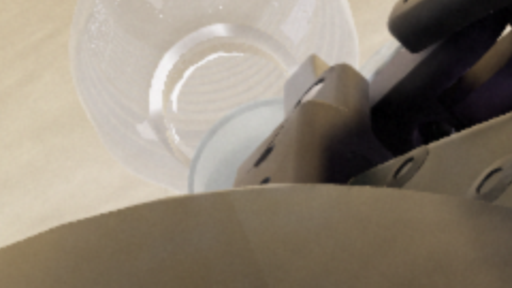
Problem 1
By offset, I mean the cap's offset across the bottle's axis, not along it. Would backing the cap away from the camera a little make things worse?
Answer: Yes
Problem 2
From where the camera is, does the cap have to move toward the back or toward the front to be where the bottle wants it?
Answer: front
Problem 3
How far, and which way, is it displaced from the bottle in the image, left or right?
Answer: 3.5 mm right
